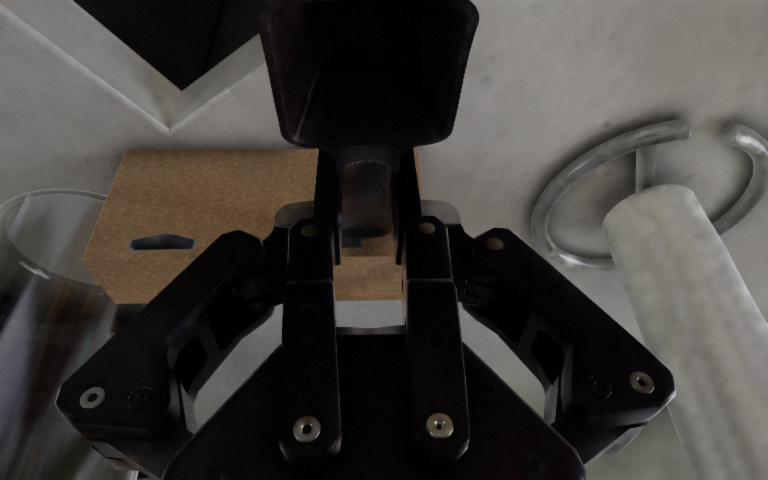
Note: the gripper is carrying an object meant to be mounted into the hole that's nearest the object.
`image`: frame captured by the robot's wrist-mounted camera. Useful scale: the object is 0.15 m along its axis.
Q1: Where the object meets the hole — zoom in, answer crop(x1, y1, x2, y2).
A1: crop(250, 70, 520, 340)
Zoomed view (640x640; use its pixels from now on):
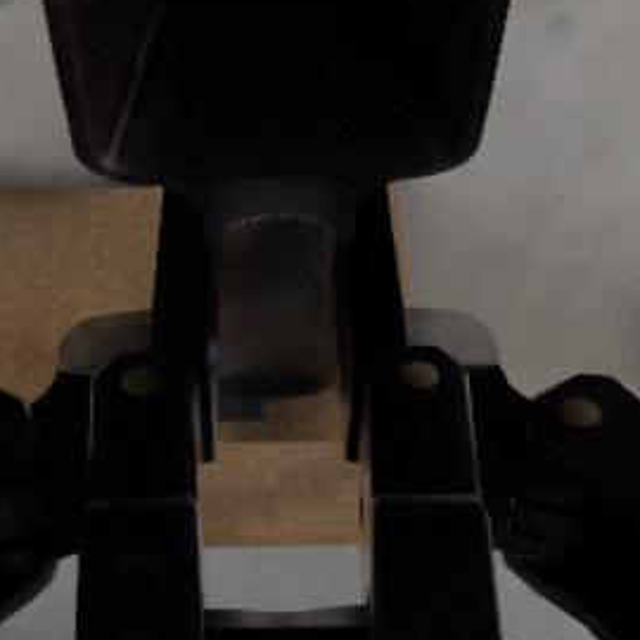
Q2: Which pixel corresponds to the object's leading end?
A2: (268, 394)
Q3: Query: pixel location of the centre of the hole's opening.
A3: (191, 403)
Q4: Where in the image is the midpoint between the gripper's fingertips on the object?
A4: (273, 231)
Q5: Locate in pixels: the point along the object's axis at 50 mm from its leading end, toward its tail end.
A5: (267, 292)
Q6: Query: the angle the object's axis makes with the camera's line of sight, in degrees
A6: 19°
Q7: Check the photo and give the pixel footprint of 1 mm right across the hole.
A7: 5.1
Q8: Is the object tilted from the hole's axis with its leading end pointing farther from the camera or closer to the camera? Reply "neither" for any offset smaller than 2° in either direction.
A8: Farther
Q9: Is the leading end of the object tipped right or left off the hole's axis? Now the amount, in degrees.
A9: Right, 1°
